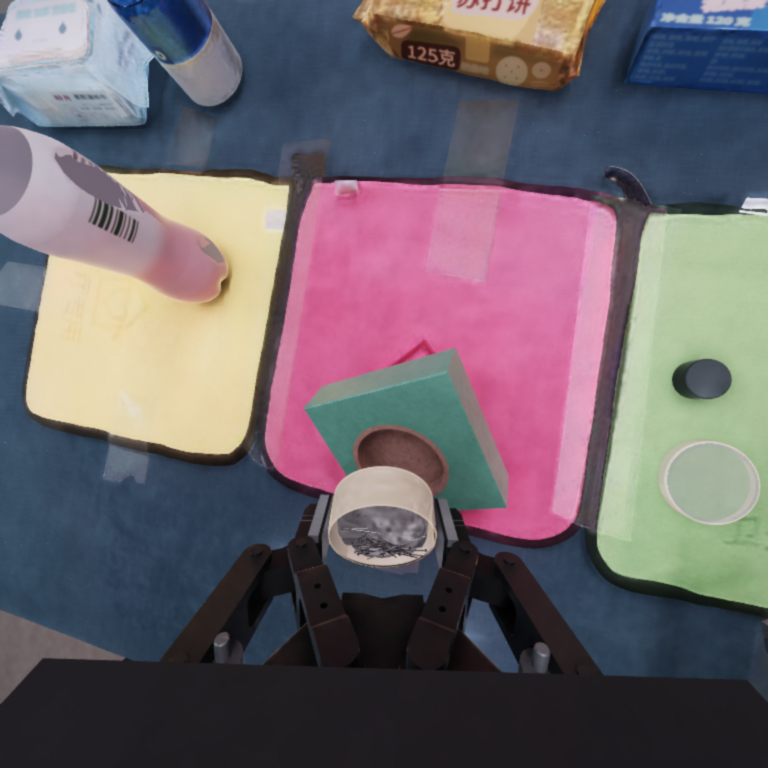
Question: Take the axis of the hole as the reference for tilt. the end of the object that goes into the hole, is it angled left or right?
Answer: left

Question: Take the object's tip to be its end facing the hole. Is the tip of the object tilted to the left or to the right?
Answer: The tip is tilted to the left.

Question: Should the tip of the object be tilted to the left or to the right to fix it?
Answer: The tip should be tilted to the right.

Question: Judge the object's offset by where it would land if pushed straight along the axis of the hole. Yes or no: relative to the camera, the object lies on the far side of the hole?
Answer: No
